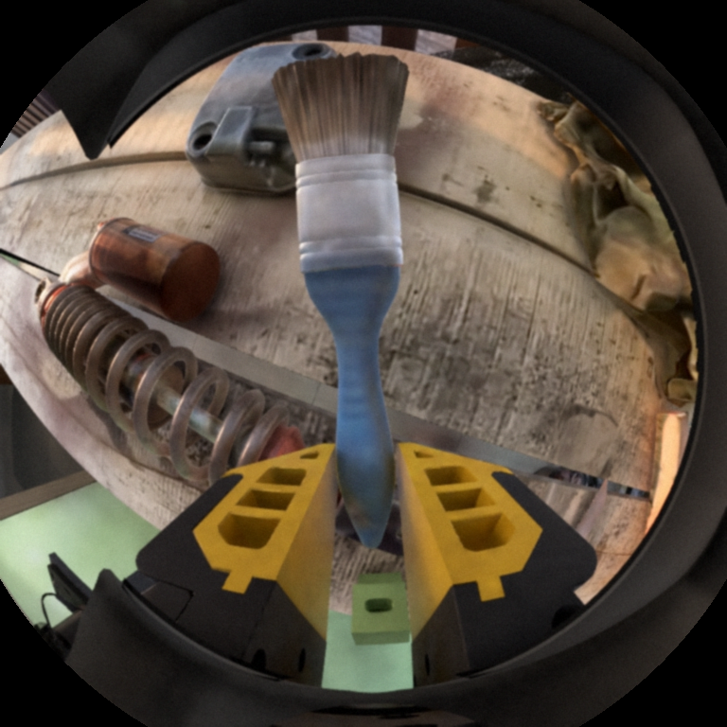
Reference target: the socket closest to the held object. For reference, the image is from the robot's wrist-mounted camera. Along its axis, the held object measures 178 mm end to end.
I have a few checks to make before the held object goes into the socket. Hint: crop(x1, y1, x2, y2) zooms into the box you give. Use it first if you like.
crop(290, 430, 500, 640)
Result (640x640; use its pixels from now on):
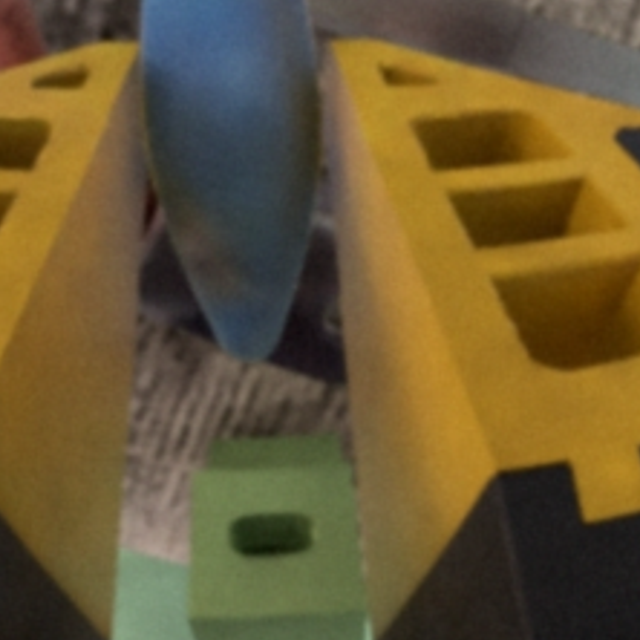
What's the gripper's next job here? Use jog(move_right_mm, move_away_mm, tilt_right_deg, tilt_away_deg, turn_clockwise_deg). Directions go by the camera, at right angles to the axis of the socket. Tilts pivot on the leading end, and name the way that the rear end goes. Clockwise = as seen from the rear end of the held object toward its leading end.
jog(0.2, -8.0, -1, -3, 0)
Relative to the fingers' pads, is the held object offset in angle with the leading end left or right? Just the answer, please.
right
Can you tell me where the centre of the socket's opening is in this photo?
[271, 534]
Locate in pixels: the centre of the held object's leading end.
[250, 355]
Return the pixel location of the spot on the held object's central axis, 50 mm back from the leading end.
[227, 44]
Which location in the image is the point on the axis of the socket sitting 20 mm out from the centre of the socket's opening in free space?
[265, 479]
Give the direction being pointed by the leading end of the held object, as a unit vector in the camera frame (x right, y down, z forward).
[0.06, 0.97, 0.24]
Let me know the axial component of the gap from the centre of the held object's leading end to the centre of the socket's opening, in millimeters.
41.7 mm
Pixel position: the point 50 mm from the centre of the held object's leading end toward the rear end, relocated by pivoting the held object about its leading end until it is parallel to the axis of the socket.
[218, 56]
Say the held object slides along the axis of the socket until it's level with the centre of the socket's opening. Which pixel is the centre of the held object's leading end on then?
[266, 494]
